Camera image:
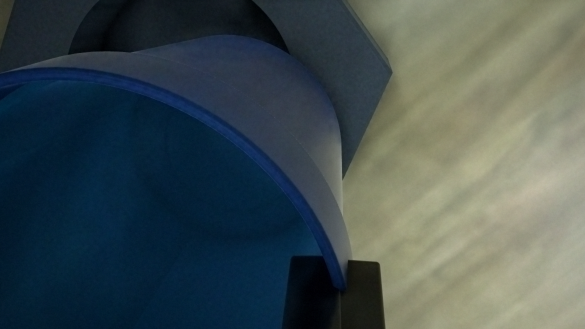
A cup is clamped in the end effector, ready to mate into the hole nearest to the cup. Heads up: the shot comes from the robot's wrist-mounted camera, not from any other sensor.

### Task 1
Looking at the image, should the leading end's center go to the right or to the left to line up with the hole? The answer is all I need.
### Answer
left
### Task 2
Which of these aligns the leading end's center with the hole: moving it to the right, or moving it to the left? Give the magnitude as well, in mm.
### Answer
left, 15 mm
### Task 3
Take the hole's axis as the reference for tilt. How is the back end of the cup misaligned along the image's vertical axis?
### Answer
Tilted down
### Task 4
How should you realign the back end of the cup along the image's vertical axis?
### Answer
Tilt it up
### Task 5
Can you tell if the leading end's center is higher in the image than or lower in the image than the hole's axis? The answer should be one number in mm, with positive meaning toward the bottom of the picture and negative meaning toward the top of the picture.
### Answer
11
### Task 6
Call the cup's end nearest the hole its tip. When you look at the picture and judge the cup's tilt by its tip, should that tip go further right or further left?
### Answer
The tip should go further left.
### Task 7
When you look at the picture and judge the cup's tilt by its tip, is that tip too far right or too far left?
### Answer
The tip is too far right.
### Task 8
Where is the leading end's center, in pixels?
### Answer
(235, 142)
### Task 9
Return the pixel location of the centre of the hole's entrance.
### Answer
(180, 95)
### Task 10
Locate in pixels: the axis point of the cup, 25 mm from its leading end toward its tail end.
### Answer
(208, 177)
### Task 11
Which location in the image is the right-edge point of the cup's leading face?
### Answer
(342, 146)
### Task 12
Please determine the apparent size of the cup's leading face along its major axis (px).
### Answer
216 px
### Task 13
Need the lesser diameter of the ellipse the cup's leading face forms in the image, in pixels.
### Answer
196 px
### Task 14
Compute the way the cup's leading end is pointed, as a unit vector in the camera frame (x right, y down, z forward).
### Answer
[0.13, -0.37, 0.92]
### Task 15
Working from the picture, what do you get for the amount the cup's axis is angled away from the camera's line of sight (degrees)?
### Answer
23.8°
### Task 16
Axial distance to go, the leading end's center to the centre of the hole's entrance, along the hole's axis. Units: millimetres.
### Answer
6 mm
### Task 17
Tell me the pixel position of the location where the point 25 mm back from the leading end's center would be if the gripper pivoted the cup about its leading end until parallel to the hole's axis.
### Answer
(215, 165)
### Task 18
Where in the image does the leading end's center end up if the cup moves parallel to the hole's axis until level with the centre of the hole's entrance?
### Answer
(239, 137)
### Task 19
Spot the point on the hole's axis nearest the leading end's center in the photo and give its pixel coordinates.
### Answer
(173, 98)
